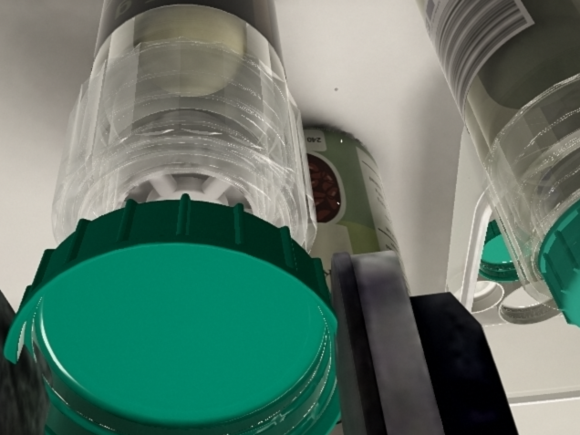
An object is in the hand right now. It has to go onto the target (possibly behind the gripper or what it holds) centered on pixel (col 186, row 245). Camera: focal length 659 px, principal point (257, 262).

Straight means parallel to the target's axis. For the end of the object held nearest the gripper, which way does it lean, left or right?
left
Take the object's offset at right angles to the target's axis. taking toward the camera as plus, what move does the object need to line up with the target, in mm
-17.2 mm
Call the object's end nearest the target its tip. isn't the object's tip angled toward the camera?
no
